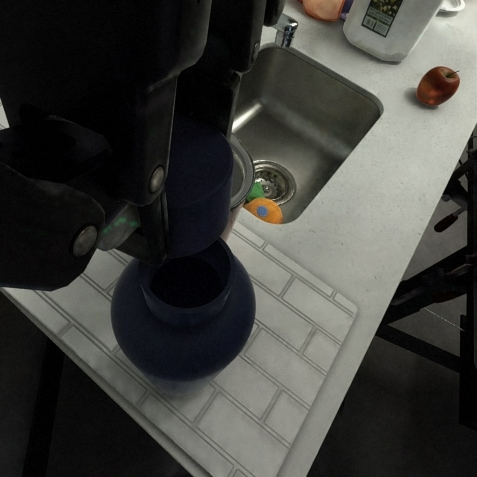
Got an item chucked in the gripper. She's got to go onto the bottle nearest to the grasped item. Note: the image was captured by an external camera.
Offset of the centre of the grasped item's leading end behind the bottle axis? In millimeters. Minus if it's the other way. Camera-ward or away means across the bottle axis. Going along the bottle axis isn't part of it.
19
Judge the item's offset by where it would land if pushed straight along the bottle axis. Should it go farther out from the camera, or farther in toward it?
Farther in toward the camera, 19 mm.
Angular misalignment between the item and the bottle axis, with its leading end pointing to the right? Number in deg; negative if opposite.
5.0
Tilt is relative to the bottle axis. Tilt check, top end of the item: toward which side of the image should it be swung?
Right
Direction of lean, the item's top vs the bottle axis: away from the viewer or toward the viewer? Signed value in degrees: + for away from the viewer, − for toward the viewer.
3.2
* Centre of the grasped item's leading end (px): (174, 209)
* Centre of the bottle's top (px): (188, 266)
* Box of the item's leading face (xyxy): [116, 168, 229, 259]
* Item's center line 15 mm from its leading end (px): (169, 182)
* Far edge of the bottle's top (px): (188, 224)
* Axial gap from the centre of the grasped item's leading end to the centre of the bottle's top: 10 mm
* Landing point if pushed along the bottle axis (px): (174, 223)
